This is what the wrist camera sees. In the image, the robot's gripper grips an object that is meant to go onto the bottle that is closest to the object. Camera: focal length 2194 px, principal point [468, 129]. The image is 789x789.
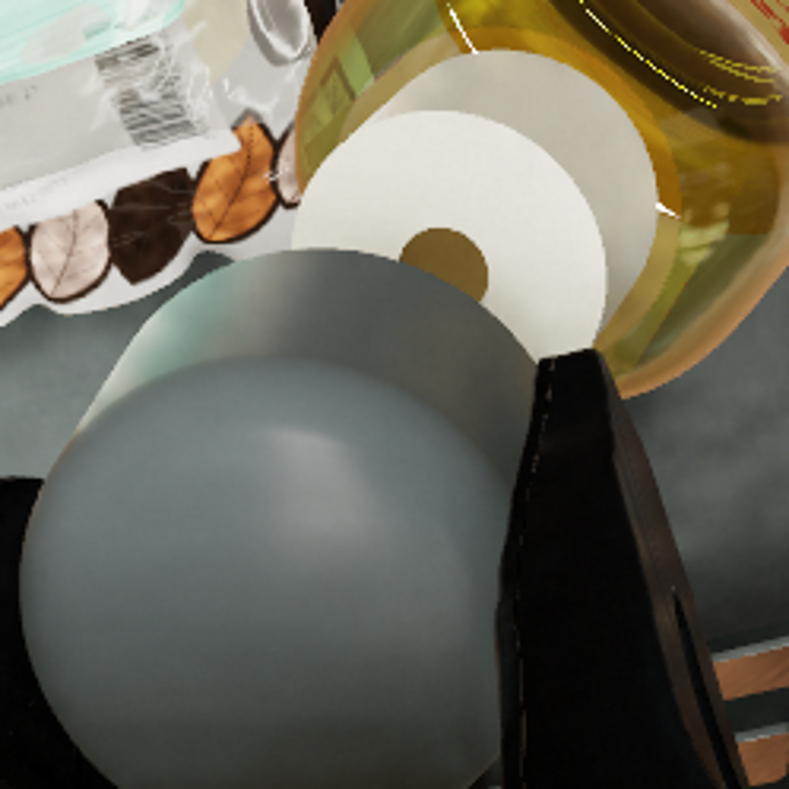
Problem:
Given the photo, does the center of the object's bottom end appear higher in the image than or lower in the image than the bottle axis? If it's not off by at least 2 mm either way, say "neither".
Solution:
Lower
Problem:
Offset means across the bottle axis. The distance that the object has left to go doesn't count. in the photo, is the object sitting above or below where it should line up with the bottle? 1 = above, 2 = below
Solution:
2
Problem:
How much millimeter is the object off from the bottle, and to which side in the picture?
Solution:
1.2 mm to the right
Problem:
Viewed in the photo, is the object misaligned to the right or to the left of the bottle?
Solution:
Right
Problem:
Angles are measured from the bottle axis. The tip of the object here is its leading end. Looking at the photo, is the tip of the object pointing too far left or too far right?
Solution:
It's pointing too far left.
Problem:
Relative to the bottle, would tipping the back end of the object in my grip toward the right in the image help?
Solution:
No
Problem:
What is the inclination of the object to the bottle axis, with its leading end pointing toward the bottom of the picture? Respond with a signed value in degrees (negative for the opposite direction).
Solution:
-1.2
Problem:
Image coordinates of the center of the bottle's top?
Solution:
[441, 273]
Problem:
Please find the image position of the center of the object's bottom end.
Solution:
[332, 475]
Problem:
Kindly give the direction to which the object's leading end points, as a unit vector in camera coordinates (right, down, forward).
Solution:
[0.11, -0.27, 0.96]
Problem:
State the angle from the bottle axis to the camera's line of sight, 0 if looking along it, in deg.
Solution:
23.8°
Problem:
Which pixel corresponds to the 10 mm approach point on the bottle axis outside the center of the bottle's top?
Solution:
[408, 310]
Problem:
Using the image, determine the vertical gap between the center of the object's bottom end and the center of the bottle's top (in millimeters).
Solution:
33.3 mm
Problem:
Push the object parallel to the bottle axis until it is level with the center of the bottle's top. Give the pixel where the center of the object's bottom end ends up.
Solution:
[456, 322]
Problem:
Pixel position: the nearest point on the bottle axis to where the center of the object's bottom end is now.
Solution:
[314, 416]
